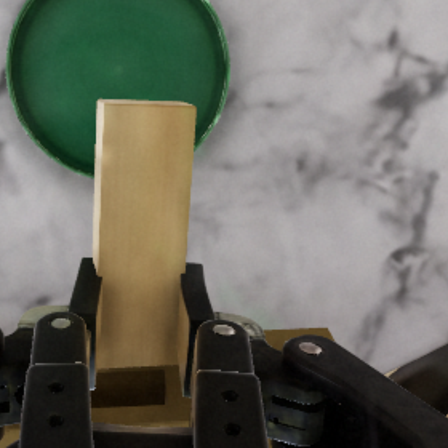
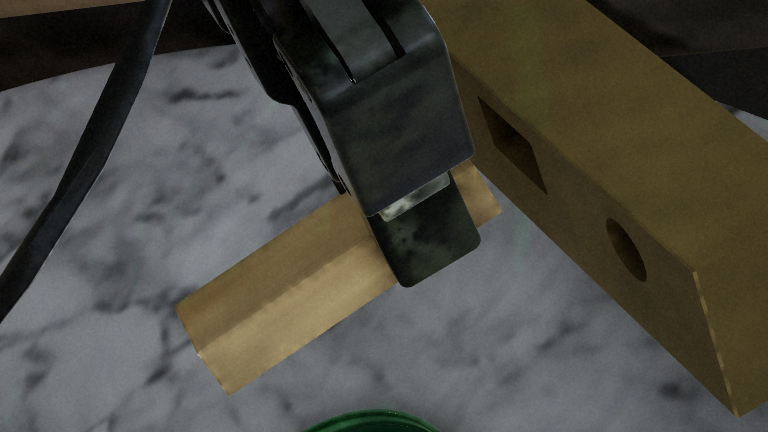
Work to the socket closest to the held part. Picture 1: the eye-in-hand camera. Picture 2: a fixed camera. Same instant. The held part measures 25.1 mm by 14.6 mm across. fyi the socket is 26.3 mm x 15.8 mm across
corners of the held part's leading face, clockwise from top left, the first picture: [88, 345], [168, 342], [179, 365], [94, 369]
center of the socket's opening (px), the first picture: [123, 388]
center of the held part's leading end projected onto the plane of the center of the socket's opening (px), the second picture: [508, 146]
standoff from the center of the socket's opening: 10.1 mm
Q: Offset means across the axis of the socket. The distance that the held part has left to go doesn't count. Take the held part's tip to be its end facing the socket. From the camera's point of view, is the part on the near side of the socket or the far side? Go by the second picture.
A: The far side.
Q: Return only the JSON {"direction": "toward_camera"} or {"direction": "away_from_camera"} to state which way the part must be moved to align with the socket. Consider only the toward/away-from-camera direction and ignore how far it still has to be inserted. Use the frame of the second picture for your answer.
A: {"direction": "toward_camera"}
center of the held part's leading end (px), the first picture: [133, 355]
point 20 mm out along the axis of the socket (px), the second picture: [438, 186]
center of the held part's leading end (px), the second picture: [471, 167]
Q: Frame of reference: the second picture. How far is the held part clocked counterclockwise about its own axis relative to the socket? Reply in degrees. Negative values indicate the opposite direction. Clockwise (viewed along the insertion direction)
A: +9
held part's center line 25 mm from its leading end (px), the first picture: [137, 277]
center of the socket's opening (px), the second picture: [512, 145]
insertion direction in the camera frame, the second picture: [0.85, -0.49, 0.19]
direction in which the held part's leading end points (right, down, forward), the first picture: [-0.05, 0.97, 0.22]
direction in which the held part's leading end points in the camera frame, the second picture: [0.83, -0.56, 0.02]
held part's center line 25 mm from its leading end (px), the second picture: [382, 228]
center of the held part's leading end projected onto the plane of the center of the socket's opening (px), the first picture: [134, 382]
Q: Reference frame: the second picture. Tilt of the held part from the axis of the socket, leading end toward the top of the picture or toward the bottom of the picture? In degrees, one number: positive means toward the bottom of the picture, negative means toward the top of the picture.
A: -4
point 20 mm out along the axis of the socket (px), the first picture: [120, 333]
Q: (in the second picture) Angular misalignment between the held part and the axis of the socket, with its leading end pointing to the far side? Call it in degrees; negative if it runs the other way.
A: -9
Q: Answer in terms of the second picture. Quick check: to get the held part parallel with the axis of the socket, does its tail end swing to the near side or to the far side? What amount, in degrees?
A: 9° to the near side
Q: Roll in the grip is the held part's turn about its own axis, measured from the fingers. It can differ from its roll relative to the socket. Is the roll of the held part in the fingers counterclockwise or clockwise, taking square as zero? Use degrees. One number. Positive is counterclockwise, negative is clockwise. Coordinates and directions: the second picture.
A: +11
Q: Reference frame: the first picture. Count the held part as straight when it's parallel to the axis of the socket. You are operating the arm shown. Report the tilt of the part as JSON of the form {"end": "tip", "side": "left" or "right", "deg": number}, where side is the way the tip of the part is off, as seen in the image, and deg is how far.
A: {"end": "tip", "side": "left", "deg": 5}
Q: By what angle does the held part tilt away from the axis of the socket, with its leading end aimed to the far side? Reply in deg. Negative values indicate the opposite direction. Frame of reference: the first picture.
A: -9
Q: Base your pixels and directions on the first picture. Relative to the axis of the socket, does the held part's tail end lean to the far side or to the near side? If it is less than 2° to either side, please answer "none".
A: far side
